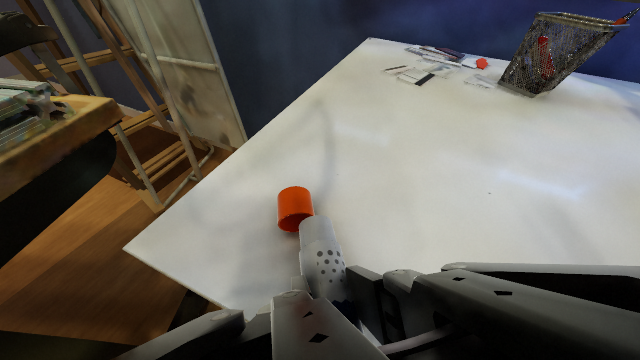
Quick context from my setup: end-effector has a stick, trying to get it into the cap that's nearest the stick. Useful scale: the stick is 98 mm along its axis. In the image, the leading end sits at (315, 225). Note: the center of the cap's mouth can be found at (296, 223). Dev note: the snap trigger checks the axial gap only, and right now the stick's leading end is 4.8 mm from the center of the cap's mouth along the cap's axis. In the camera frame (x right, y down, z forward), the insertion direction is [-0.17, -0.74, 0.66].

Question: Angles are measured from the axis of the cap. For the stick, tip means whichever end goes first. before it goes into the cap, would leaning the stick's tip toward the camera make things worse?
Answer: no

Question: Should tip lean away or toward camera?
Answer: toward

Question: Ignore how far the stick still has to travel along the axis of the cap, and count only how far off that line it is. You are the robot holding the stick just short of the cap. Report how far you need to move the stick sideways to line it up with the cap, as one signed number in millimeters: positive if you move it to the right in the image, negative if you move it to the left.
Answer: -12.7 mm

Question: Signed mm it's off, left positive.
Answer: -12.7 mm
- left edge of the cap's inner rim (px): (279, 226)
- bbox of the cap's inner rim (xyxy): [279, 213, 313, 231]
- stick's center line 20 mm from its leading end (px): (320, 252)
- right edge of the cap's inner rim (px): (314, 220)
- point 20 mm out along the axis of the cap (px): (299, 250)
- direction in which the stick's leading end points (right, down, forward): [-0.17, -0.66, 0.73]
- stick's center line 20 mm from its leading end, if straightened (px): (320, 253)
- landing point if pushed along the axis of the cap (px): (314, 219)
